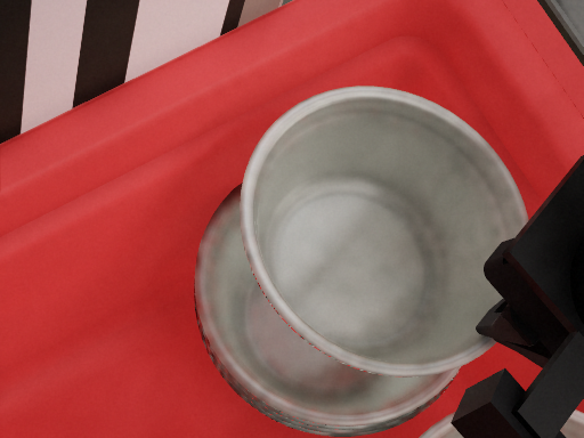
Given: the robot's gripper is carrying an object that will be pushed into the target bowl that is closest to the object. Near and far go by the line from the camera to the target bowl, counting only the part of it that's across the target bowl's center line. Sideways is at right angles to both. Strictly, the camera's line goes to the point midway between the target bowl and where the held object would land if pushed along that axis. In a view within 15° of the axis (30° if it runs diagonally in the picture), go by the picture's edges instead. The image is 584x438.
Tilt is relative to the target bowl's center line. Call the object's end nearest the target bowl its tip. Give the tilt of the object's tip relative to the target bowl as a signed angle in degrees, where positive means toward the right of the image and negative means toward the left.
-8°
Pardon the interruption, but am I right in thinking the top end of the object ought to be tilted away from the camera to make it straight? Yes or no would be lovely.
No
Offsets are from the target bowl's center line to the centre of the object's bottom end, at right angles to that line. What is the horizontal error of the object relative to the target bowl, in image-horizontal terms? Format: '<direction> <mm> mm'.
right 1.1 mm
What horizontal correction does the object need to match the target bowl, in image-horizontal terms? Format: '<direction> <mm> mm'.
left 1.1 mm
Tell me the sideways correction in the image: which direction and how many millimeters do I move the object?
Left, 1.1 mm
